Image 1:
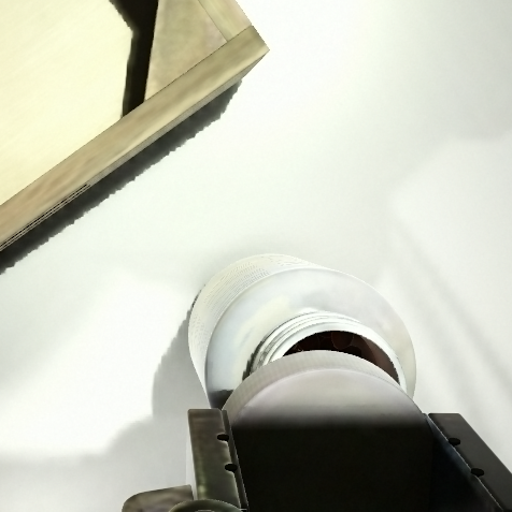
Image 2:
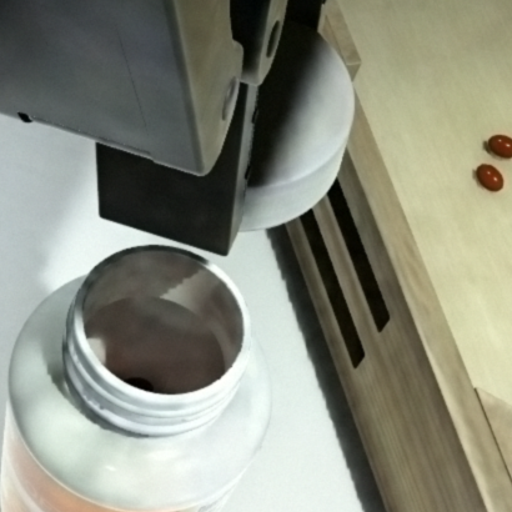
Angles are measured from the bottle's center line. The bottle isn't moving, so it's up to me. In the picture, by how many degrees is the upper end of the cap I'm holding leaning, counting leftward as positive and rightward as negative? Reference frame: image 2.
5°
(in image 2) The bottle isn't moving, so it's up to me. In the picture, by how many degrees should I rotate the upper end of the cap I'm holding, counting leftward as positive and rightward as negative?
-5°
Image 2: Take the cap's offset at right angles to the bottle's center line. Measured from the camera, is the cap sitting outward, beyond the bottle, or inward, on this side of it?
Outward
